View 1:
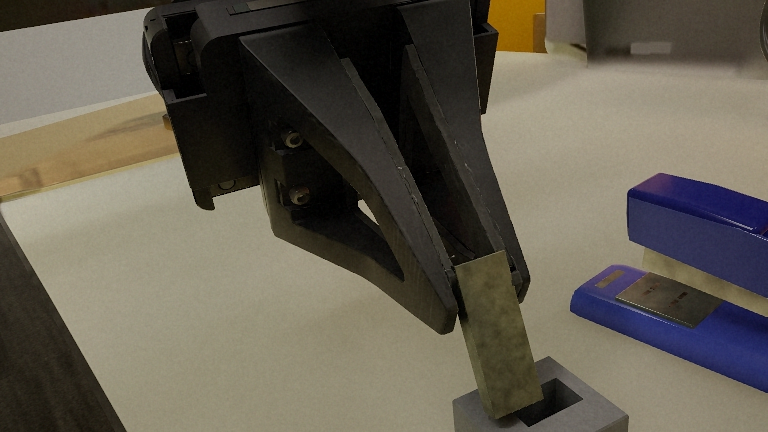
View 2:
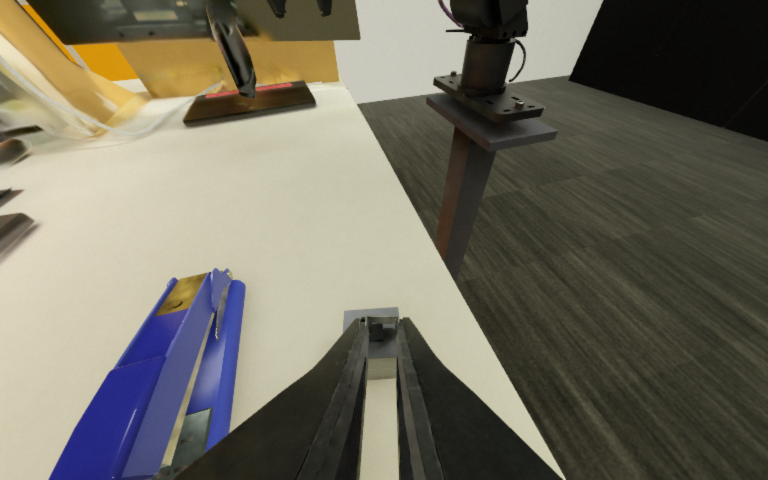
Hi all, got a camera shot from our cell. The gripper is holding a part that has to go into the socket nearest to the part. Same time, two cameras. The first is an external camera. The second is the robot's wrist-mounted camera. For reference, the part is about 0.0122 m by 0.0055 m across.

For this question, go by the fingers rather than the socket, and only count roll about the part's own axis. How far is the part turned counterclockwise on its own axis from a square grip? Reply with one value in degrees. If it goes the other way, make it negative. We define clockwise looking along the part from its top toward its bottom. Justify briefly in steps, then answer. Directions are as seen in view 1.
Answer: Across its bottom, its midline runs from (489, 415) to (537, 395)
Square in the fingers, that would run from (490, 415) to (537, 395)
So it's rolled about 1° clockwise
So: -1
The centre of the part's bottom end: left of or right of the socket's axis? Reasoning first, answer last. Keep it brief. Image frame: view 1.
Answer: Bottom at (514, 405), socket at (543, 401)
Gap along the axis ≈ 3.2 mm
Pushed straight in, it lands at (514, 416)
Its miss has a component of 29.0 px left
Scale that way ≈ 4.59 px/mm
Offset = 29.0 / 4.59 = 6.3 mm
So: Left
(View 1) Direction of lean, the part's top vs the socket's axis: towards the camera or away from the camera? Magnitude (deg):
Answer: 17 degrees away
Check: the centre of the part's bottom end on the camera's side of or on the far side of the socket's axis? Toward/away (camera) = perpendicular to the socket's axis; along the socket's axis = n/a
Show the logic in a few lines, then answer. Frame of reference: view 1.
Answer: View 1: bottom at (514, 405), socket at (543, 401)
View 2: bottom at (383, 328), socket at (367, 333)
Let g be the gap along the axis, d the offset away from view 1's camera, and s the offset to the right in view 1
s ≈ -6.3 mm
In view 1 it looks -1.3 mm out along the axis: 0.75 g + 0.66 d + 0.02 s = -1.3
In view 2 it looks 0.0 mm out along the axis: 0.4 g - 0.59 d + 0.71 s = 0.0
Solving: g = 3.2 mm, d = -5.4 mm
So: Camera's side
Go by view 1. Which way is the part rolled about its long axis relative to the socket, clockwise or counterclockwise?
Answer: Clockwise
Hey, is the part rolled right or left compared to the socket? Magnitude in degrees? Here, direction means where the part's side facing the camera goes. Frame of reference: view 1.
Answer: 6 degrees left
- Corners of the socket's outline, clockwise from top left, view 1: (502, 403), (556, 377), (584, 399), (528, 427)
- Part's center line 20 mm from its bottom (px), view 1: (490, 318)
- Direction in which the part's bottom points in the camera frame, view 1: [0.27, 0.96, 0.07]
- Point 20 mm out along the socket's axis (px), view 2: (362, 314)
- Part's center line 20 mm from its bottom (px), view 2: (382, 326)
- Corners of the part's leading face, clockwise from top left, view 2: (371, 322), (396, 323), (396, 335), (370, 334)
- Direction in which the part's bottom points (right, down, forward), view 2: [0.01, 0.39, 0.92]
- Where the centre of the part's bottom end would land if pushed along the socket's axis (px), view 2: (383, 331)
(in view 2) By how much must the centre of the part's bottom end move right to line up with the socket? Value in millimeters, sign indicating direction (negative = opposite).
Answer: -8.3
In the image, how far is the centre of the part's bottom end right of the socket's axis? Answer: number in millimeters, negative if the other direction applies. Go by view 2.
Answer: 8.3
